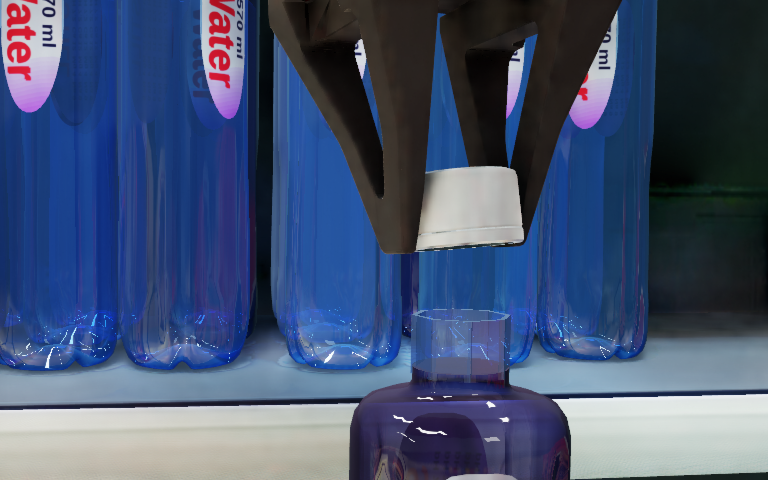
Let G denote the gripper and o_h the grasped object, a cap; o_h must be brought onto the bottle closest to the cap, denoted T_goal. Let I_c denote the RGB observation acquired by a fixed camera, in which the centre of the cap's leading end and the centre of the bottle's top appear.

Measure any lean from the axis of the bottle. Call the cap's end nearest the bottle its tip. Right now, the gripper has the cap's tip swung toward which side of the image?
Right

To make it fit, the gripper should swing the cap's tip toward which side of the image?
Left

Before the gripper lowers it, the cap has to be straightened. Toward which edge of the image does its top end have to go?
Right

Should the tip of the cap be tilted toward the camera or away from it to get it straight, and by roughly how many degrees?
Away from the camera, 4.9°

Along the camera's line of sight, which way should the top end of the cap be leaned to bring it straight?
Toward the camera
